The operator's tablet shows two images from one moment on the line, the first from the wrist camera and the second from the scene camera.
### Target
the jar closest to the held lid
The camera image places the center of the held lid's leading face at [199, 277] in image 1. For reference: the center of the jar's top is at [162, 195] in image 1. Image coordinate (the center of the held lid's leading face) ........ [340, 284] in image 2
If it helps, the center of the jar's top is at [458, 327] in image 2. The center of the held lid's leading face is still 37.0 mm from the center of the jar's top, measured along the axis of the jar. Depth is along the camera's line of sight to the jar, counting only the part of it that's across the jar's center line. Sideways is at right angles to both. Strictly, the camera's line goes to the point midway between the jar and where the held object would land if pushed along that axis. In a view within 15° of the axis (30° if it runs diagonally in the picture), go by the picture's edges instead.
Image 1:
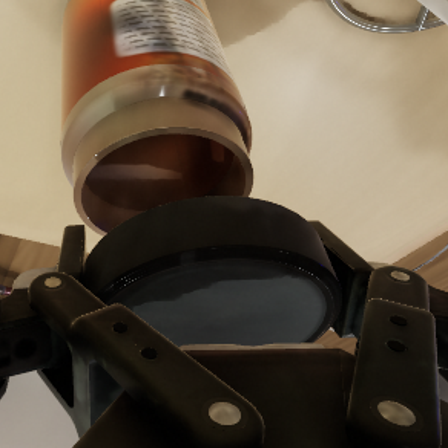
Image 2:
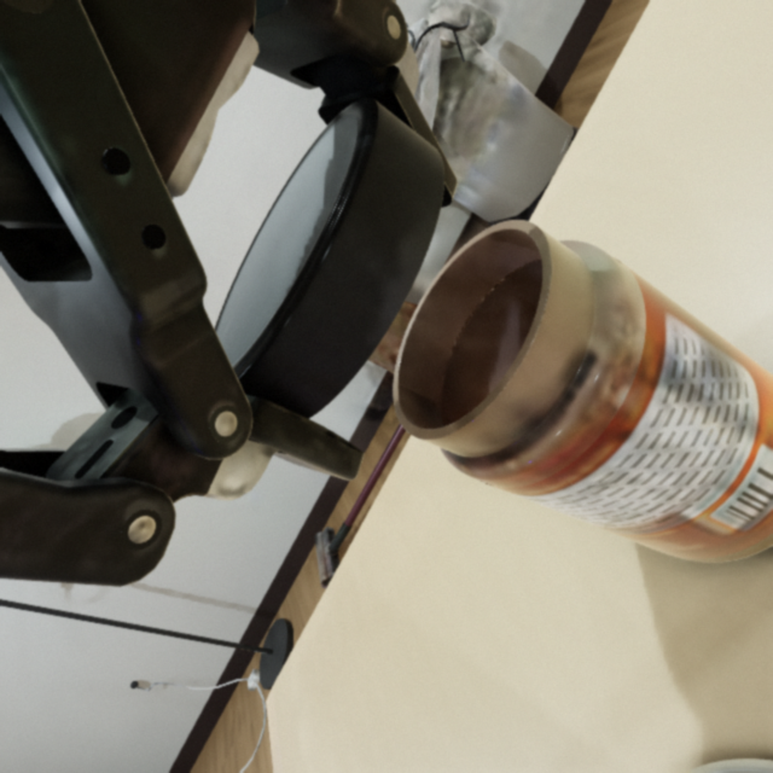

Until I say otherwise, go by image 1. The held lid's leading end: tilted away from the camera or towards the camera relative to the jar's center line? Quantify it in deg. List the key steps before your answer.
Leading end at [199, 277]
10 mm back along its center line: [204, 305]
If it were straight, that would be at [205, 306]
The difference has a component of 1.1 px towards the camera
At about 1.52 px/mm, that's 1.1 / 1.52 = 0.7 mm
Its rear end leans asin(0.7 / 10) = 4° that way, so its leading end points away from the camera
Answer: away, 4°
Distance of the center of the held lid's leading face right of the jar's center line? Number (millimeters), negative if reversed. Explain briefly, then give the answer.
Leading end at [199, 277], jar at [162, 195]
Gap along the axis ≈ 37.0 mm
Pushed straight on, it lands at [180, 190]
Its miss has a component of 18.6 px right
Scale that way ≈ 2.76 px/mm
Offset = 18.6 / 2.76 = 6.7 mm
Answer: 6.7
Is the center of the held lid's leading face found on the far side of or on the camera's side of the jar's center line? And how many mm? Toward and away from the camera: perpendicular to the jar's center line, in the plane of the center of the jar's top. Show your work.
Image 1: leading end at [199, 277], jar at [162, 195]
Image 2: leading end at [340, 284], jar at [458, 327]
Let g be the gap along the axis, d the offset away from image 1's camera, and s the offset to the right in image 1
s ≈ 6.7 mm
In image 1 it looks 27.5 mm out along the axis: 0.76 g + 0.64 d - 0.02 s = 27.5
In image 2 it looks 4.5 mm across the axis (down is positive): 0.64 d + 0.77 s = 4.5
Solving: g = 37.2 mm, d = -1.0 mm
Answer: camera's side, 1.0 mm
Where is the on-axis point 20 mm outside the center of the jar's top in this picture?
[170, 239]
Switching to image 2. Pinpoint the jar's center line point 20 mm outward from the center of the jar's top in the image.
[400, 295]
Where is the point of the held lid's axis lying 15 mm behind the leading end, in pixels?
[286, 252]
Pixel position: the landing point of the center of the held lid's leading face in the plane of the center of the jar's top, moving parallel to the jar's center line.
[458, 346]
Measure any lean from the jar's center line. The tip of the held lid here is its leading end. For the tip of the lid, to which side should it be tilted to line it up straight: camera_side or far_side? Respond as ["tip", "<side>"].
["tip", "camera_side"]
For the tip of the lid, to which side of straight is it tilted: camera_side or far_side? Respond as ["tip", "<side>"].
["tip", "far_side"]
